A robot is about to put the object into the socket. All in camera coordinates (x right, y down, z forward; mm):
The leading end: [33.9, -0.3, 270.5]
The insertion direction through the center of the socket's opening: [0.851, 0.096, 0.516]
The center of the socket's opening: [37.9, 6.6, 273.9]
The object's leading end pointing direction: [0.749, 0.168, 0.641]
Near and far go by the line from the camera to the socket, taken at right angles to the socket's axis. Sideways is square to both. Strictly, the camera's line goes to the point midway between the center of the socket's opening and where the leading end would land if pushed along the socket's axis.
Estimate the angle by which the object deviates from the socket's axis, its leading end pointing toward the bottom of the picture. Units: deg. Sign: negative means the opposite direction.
5

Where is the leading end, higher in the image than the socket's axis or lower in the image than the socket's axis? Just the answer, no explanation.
higher

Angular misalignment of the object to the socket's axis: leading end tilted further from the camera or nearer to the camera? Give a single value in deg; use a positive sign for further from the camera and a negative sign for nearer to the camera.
9

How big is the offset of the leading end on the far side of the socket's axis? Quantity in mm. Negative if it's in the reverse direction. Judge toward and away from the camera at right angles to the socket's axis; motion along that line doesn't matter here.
-0.3
